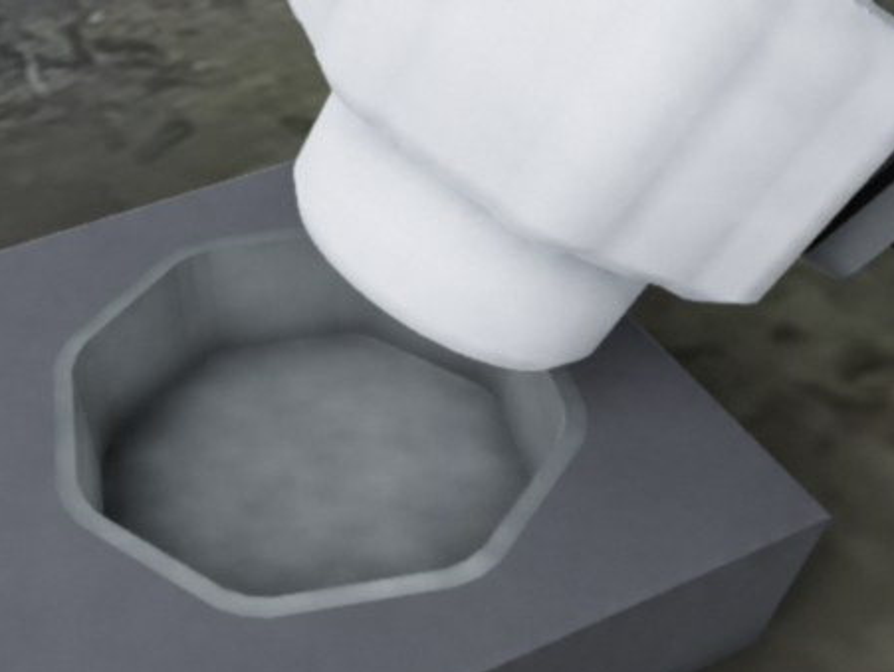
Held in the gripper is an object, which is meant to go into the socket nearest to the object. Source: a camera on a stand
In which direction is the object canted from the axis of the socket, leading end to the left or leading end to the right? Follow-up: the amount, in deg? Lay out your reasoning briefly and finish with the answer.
Leading end at (438, 264)
30 mm back along its center line: (584, 39)
If it were straight, that would be at (458, 32)
The difference has a component of 135.3 px to the right
At about 9.72 px/mm, that's 135.3 / 9.72 = 13.9 mm
Its tail end leans asin(13.9 / 30) = 28° that way, so its leading end points to the left
Answer: Left, 28 degrees
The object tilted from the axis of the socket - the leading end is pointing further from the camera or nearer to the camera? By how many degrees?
Nearer, 12 degrees
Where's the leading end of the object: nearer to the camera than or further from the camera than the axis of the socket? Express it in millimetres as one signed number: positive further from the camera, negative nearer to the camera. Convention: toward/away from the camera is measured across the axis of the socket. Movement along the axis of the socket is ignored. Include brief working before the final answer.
Leading end at (438, 264), socket at (310, 387)
Gap along the axis ≈ 19.3 mm
Pushed straight in, it lands at (429, 373)
Its miss has a component of 15.4 px further from the camera
Scale that way ≈ 5.19 px/mm
Offset = 15.4 / 5.19 = 3.0 mm
Answer: 3.0
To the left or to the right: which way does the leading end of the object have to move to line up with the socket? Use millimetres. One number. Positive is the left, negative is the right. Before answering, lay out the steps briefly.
Leading end at (438, 264), socket at (310, 387)
Gap along the axis ≈ 19.3 mm
Pushed straight in, it lands at (429, 373)
Its miss has a component of 118.9 px to the right
Scale that way ≈ 7.23 px/mm
Offset = 118.9 / 7.23 = 16.4 mm
Answer: 16.4
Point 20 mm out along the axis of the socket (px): (305, 274)
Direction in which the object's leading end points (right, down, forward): [-0.43, 0.68, 0.59]
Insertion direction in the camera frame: [0.05, 0.63, 0.78]
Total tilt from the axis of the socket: 30 degrees
